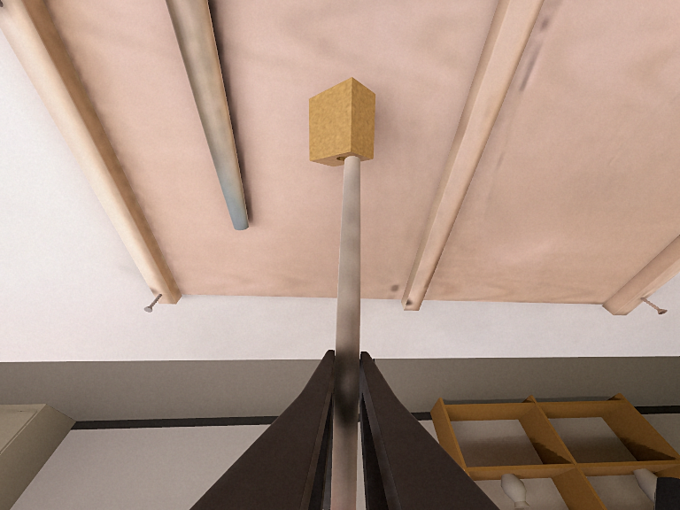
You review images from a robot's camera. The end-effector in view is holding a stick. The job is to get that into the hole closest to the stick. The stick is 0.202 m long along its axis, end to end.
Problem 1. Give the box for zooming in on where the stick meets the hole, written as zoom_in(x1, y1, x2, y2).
zoom_in(300, 120, 410, 230)
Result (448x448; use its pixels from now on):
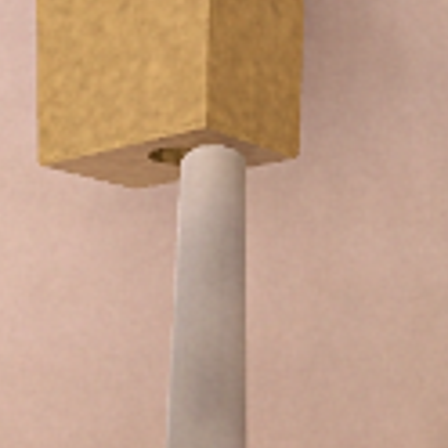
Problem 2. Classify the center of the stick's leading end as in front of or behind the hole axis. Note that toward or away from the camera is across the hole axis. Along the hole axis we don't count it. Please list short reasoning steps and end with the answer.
Leading end at (213, 164), hole at (184, 156)
Gap along the axis ≈ 3.0 mm
Pushed straight in, it lands at (214, 138)
Its miss has a component of 17.9 px toward the viewer
Scale that way ≈ 2.09 px/mm
Offset = 17.9 / 2.09 = 8.6 mm
So: In front
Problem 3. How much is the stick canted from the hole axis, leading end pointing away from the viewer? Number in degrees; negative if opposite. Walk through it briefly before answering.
If it were straight, the stick would be seen about 77° from end-on
It's seen about 59° from end-on
Its back end leans 77 - 59 = 18° toward the viewer, so its leading end points away from the viewer
So: 18
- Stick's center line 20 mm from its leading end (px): (209, 319)
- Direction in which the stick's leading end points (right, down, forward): [0.03, -0.99, 0.16]
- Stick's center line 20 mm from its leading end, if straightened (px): (210, 331)
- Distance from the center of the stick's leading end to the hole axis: 9.3 mm
